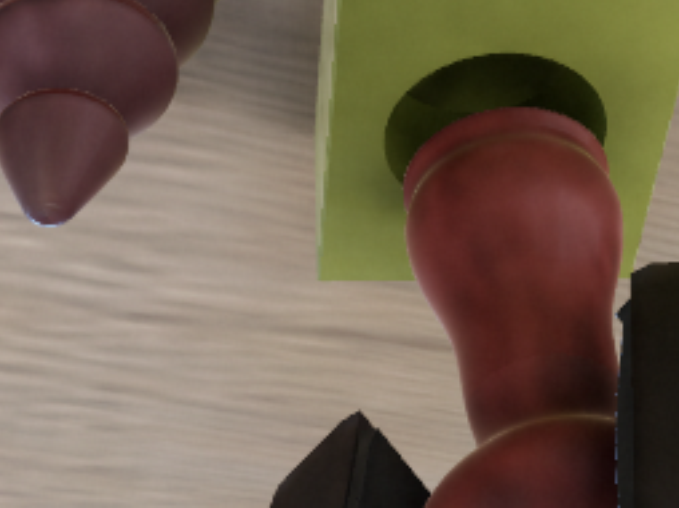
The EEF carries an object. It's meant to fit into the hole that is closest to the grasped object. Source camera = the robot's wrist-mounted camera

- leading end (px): [505, 179]
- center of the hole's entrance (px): [495, 137]
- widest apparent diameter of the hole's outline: 224 px
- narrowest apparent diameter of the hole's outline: 159 px
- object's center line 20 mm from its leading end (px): [529, 315]
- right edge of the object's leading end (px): [607, 162]
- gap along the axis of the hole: 2.6 mm
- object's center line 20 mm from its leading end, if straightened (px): [527, 318]
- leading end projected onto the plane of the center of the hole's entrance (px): [502, 163]
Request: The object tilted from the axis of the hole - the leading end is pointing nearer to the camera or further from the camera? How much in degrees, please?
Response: 1.4° further
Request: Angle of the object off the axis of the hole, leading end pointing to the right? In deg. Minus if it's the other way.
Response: -0.6
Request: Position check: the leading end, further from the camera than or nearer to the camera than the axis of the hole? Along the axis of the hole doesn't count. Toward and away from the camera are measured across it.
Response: further
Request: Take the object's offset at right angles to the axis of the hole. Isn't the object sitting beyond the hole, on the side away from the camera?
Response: Yes
